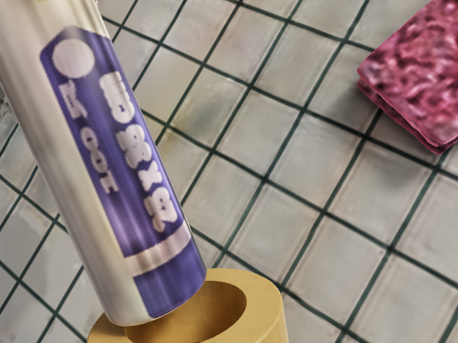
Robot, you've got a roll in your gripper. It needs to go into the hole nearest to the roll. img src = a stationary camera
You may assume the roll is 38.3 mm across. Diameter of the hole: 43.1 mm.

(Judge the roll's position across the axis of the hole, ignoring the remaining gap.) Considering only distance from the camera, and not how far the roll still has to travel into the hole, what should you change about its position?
Move it closer to the camera

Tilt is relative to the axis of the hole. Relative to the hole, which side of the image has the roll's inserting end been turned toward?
Right

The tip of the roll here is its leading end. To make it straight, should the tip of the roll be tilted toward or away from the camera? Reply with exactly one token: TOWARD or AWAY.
AWAY

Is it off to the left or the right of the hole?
left

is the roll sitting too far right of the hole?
no
